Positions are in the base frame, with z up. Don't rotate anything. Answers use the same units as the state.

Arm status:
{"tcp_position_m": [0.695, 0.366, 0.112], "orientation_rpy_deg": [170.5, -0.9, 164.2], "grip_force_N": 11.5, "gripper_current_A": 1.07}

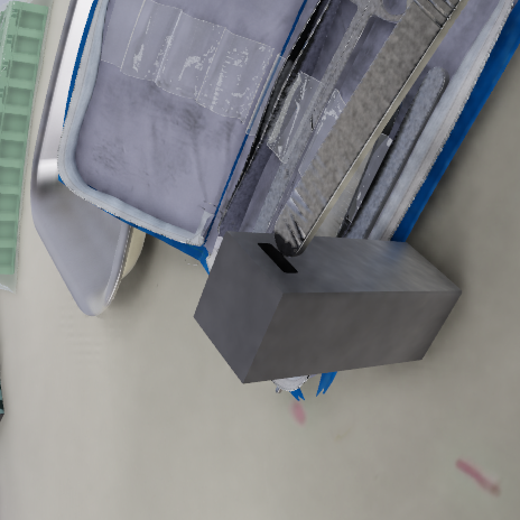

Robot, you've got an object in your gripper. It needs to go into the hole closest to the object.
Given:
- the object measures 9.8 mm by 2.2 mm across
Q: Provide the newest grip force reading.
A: 11.5 N
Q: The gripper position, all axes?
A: [0.695, 0.366, 0.112]
